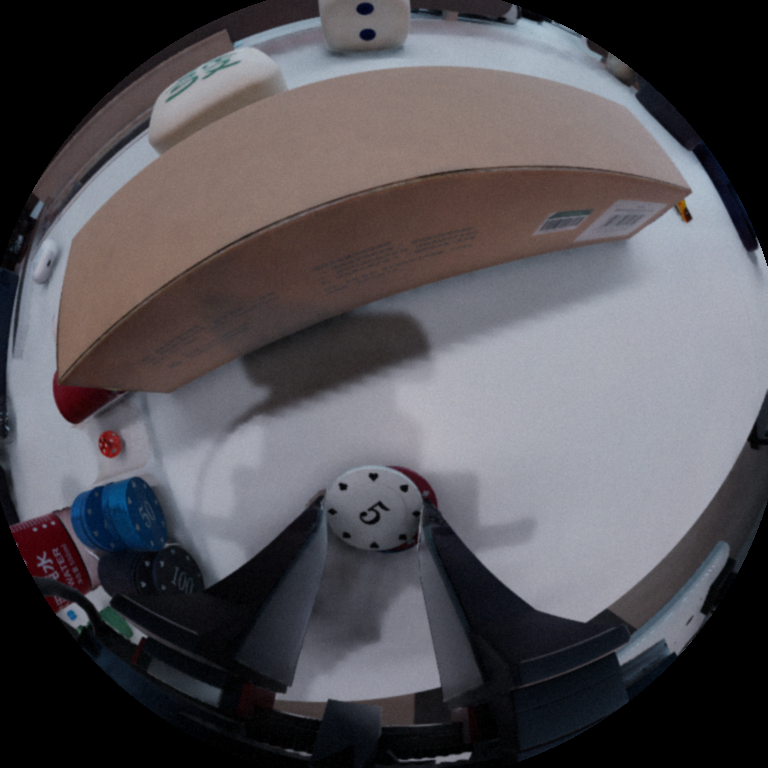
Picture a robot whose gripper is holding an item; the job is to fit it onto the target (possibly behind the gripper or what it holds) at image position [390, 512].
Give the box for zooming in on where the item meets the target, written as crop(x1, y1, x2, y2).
crop(250, 370, 480, 600)
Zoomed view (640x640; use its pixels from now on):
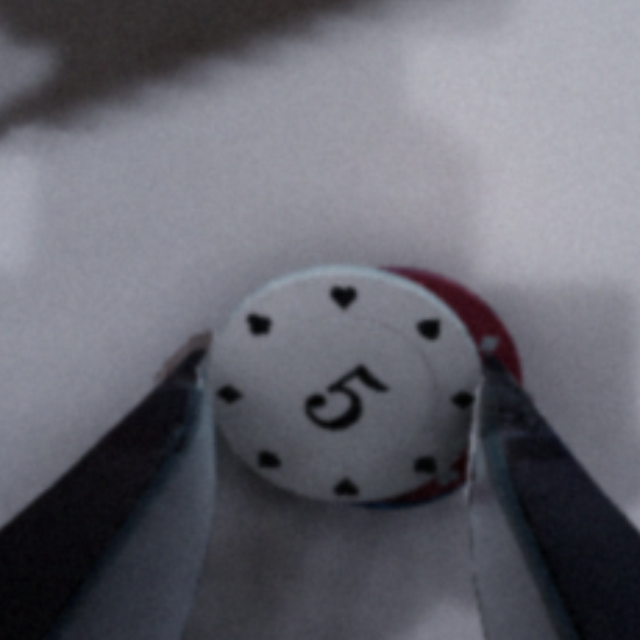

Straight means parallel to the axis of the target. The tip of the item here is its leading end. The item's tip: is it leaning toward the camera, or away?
toward

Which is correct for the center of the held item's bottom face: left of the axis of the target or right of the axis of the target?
left

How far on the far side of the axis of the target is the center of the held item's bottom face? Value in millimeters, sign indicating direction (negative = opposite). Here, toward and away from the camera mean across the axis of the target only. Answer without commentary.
-2.4

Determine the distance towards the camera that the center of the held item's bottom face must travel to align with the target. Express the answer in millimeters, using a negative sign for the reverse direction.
-2.4
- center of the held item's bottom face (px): (345, 387)
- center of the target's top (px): (391, 395)
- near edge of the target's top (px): (394, 269)
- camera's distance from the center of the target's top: 11.7 cm
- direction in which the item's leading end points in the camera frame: [0.03, -0.08, 1.00]
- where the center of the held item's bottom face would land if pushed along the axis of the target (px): (346, 380)
